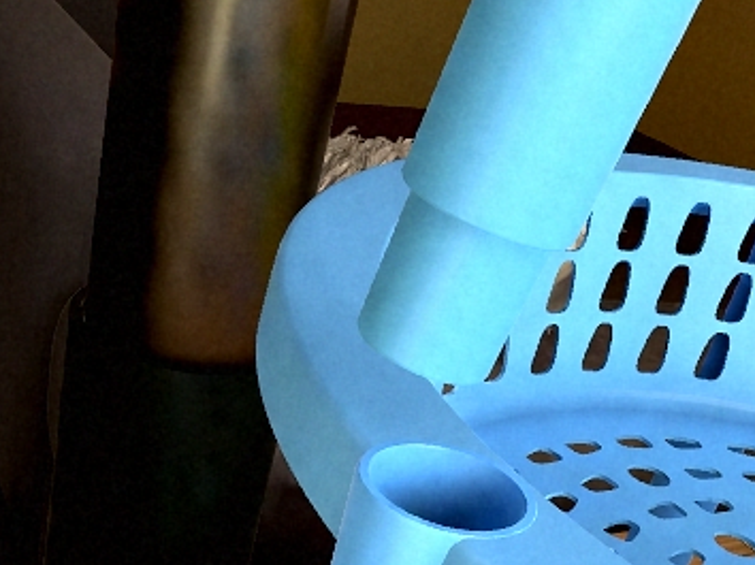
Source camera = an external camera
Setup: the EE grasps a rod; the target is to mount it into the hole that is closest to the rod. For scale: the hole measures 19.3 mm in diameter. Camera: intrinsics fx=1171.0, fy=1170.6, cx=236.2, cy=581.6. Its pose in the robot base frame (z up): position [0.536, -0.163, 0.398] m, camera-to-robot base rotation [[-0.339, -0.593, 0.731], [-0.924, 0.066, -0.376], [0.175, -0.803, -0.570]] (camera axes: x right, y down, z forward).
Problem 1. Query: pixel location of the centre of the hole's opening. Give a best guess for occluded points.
(447,485)

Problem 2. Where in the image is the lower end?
(420,350)

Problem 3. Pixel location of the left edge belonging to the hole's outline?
(370,463)

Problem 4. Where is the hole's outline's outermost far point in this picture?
(456,451)

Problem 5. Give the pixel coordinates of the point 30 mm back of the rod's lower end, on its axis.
(535,104)

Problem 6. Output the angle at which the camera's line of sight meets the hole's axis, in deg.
62°

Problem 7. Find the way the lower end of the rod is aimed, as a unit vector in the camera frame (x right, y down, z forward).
[-0.33, 0.78, 0.54]

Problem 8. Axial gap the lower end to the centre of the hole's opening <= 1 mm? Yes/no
no

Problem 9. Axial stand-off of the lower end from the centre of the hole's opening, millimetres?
13.1 mm

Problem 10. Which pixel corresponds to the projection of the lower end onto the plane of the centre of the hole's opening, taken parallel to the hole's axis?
(393,444)

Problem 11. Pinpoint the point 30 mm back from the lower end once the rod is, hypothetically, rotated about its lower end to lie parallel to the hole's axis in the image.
(495,93)

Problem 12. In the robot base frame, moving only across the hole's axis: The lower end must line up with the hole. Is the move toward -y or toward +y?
-y

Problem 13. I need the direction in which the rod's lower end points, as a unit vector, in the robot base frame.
[0.04, 0.15, -0.99]

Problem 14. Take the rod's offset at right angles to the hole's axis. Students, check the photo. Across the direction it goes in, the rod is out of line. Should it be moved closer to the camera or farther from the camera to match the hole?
Closer

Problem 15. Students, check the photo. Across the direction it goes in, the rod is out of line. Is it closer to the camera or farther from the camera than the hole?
Farther

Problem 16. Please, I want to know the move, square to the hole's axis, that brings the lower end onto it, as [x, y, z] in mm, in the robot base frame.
[-10.1, -2.5, 0.0]

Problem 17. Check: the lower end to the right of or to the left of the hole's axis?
left

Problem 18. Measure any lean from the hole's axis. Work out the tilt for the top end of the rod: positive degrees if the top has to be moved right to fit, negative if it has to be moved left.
-8°

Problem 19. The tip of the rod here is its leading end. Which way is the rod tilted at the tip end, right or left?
Left

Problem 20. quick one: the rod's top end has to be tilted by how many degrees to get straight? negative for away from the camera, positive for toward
+3°

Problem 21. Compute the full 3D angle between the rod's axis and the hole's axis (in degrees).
9°

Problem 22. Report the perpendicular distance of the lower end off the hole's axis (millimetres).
10.4 mm
